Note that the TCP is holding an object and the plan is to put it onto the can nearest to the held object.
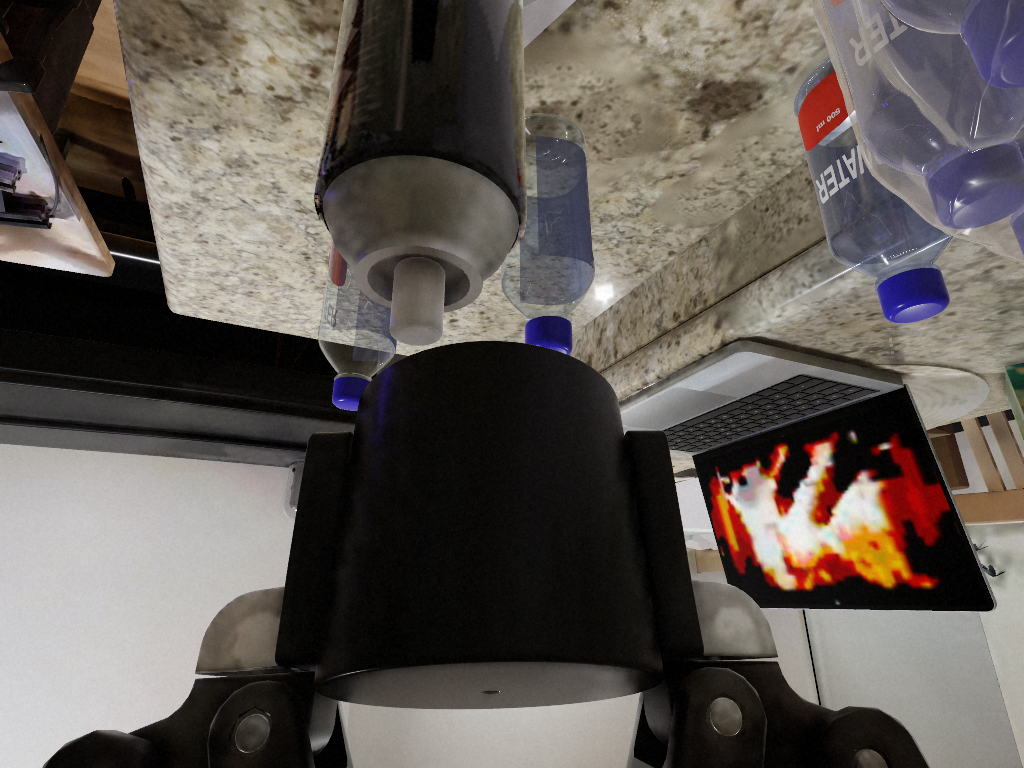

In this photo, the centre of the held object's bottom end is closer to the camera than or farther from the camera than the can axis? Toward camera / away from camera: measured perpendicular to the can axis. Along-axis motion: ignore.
closer
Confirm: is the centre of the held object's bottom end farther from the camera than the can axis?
no
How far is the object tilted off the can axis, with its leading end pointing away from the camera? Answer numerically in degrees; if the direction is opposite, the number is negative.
+15
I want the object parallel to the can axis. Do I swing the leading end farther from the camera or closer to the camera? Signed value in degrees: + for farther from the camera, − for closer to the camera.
-15
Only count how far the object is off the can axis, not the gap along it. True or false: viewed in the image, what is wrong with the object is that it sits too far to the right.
True
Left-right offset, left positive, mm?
-16 mm
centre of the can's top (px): [416, 336]
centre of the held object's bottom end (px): [490, 422]
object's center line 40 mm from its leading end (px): [491, 638]
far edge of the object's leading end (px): [481, 480]
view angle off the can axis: 64°
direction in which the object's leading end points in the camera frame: [-0.03, -0.81, 0.59]
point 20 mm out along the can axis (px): [410, 421]
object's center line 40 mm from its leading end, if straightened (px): [488, 642]
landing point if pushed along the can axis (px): [490, 322]
